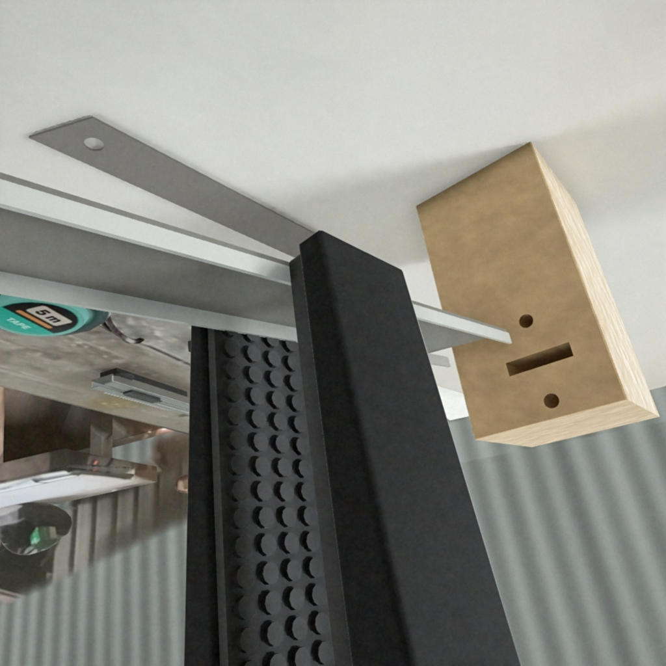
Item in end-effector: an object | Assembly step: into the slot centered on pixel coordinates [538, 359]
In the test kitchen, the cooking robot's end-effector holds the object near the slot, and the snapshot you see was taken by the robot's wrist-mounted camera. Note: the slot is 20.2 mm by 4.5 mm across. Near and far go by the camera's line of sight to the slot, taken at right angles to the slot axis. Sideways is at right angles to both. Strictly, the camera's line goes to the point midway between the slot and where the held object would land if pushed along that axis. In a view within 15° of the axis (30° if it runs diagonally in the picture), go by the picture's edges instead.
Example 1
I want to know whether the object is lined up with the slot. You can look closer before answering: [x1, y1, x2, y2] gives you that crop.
[370, 280, 600, 510]
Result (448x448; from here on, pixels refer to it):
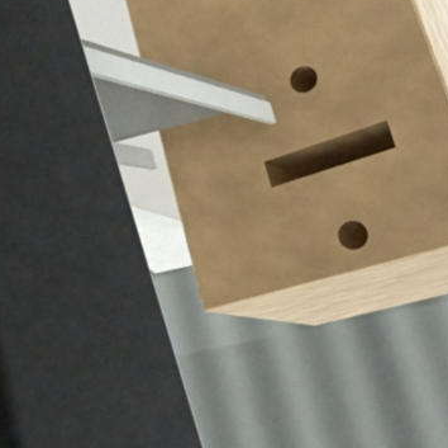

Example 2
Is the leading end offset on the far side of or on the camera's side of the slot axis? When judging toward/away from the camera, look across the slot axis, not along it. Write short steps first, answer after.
Leading end at x=208, y=134, slot at x=327, y=154
Gap along the axis ≈ 31.9 mm
Pushed straight in, it lands at x=291, y=170
Its miss has a component of 24.8 px away from the camera
Scale that way ≈ 6.16 px/mm
Offset = 24.8 / 6.16 = 4.0 mm
Final answer: far side

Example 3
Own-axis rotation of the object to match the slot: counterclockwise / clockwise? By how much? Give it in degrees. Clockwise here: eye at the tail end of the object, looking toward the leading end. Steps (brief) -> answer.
Across its leading end, its midline runs from x=204, y=122 to x=211, y=147
Matched to the slot, that would run from x=204, y=122 to x=211, y=147
So it's rolled about 0°
Final answer: 0°

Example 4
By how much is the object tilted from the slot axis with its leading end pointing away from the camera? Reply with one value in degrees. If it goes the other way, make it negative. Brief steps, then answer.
Leading end at x=208, y=134
20 mm back along its center line: x=131, y=117
If it were straight, that would be at x=140, y=105
The difference has a component of 2.8 px away from the camera
At about 7.03 px/mm, that's 2.8 / 7.03 = 0.4 mm
Its tail end leans asin(0.4 / 20) = 1° that way, so its leading end points towards the camera
Final answer: -1
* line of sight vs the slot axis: 21°
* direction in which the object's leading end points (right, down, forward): [0.68, 0.13, 0.72]
